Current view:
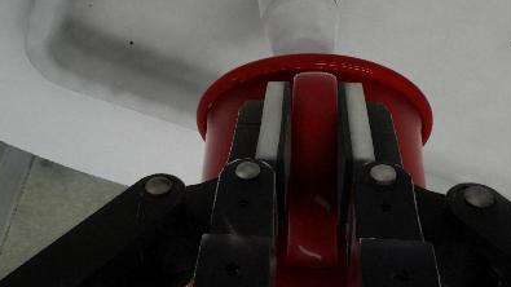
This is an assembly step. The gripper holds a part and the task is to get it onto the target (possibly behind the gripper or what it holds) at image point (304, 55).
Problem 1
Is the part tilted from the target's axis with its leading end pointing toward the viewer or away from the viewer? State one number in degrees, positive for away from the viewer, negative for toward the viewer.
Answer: -11

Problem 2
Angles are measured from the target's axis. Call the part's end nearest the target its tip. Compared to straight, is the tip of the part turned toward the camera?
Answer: Yes

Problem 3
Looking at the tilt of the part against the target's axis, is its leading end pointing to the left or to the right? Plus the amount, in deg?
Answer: Right, 6 deg

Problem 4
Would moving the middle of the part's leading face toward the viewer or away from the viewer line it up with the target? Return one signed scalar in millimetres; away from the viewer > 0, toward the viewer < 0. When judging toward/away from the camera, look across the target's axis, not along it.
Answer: -0.2

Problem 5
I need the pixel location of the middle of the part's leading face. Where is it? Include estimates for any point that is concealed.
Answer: (311, 121)

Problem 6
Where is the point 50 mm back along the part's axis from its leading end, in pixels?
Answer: (310, 242)

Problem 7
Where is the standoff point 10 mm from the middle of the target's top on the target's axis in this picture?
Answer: (305, 70)

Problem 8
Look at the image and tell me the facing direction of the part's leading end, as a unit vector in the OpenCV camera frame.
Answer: [0.06, -0.83, 0.56]

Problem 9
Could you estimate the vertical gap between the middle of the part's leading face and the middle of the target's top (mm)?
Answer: 40.9 mm

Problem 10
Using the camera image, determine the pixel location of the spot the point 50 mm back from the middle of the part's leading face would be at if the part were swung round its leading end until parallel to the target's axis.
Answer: (323, 229)

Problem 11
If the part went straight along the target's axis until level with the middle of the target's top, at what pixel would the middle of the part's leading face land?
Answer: (304, 55)
